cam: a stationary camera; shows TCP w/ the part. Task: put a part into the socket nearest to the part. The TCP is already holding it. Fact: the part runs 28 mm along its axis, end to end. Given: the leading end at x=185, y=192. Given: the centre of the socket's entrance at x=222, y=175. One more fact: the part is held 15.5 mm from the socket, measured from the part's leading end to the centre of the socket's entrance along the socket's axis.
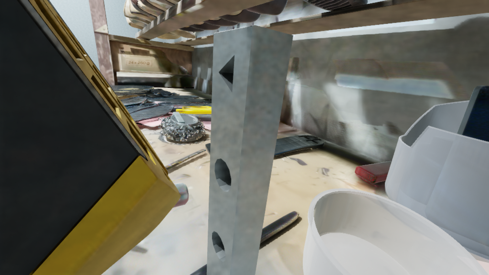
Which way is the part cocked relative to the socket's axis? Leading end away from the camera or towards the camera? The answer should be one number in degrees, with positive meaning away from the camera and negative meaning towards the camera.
+3
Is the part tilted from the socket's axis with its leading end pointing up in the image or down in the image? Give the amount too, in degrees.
4° down
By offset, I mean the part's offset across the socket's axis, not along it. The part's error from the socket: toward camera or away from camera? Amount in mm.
Away from camera, 2.6 mm.
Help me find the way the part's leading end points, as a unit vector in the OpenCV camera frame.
[0.80, -0.05, 0.60]
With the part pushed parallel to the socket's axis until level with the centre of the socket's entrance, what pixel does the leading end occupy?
x=221, y=182
